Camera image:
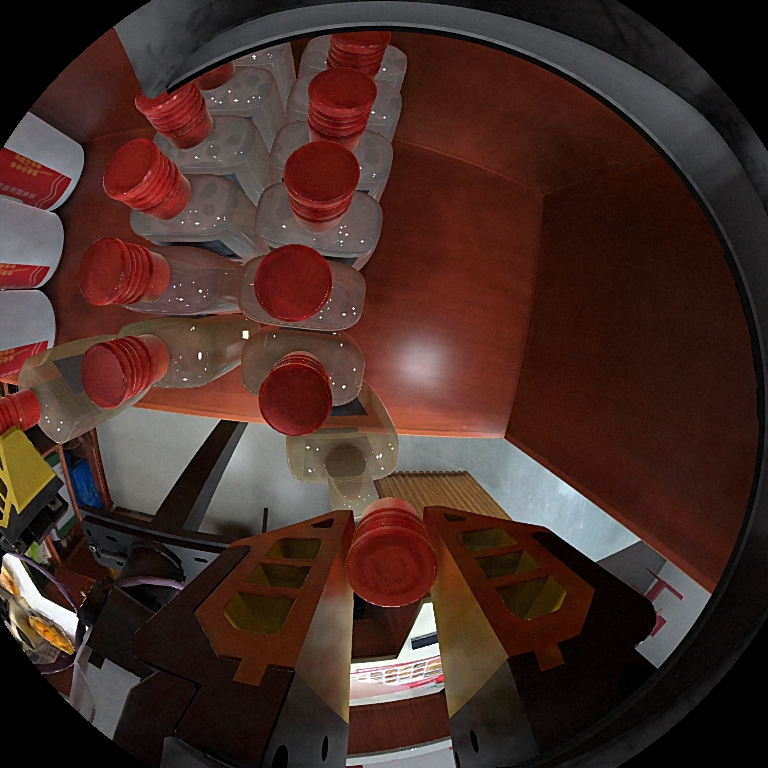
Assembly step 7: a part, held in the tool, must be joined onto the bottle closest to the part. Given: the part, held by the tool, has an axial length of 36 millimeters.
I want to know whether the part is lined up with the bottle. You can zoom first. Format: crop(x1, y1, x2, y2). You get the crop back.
crop(270, 440, 470, 640)
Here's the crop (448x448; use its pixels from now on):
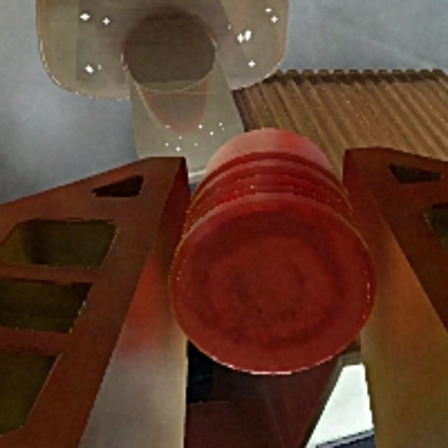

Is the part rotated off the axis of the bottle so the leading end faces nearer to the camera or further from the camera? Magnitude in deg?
further, 24 degrees

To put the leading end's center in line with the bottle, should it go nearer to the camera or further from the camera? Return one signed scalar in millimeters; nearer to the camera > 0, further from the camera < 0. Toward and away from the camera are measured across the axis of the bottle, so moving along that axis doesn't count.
4

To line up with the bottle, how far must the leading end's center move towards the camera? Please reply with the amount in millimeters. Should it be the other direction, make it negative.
4
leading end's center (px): [268, 190]
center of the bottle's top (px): [190, 141]
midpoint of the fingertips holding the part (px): [266, 183]
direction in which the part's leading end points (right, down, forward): [0.01, 0.12, 0.99]
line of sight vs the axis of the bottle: 36 degrees
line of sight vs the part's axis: 19 degrees
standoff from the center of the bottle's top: 13 mm
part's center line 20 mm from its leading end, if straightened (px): [304, 279]
